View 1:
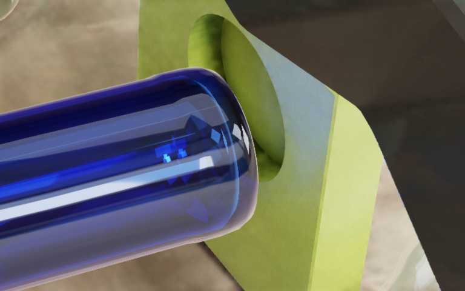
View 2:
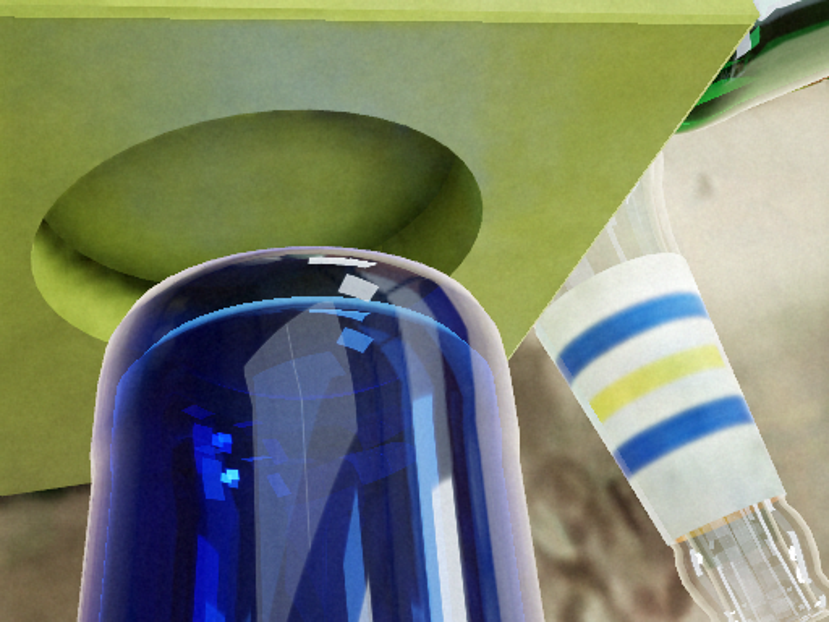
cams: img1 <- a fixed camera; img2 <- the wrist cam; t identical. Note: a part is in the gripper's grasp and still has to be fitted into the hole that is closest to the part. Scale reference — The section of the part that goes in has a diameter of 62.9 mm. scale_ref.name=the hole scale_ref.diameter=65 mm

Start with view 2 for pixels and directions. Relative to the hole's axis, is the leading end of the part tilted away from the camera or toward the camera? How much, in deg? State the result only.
1.9° away
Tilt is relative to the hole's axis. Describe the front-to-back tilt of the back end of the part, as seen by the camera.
Leaning toward the camera
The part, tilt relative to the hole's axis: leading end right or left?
Right
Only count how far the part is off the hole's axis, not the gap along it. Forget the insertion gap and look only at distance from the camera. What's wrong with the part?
Too far from the camera.
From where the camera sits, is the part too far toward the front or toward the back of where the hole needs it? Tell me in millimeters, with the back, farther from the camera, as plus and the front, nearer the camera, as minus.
+16 mm
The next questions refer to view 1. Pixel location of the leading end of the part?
[229, 143]
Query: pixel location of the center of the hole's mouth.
[234, 98]
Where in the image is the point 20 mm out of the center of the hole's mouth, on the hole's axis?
[188, 117]
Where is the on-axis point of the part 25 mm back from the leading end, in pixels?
[166, 160]
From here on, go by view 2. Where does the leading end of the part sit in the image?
[308, 334]
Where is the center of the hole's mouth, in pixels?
[271, 260]
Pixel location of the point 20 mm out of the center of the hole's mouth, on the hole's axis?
[293, 382]
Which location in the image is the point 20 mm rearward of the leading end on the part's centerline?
[311, 450]
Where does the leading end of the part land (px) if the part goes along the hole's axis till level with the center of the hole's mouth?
[302, 305]
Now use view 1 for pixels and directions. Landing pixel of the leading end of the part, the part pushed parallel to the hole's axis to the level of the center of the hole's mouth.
[241, 138]
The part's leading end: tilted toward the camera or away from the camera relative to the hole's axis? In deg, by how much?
5.4° toward
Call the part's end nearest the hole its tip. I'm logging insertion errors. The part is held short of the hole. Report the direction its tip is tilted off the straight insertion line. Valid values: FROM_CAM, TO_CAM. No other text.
TO_CAM
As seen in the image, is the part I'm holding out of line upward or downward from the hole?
downward
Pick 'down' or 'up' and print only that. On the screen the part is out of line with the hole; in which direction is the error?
down
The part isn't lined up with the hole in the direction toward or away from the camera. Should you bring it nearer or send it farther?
Nearer
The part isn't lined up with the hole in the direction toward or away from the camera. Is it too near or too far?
Too far
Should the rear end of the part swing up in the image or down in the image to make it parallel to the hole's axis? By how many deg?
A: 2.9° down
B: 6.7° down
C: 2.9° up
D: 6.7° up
B
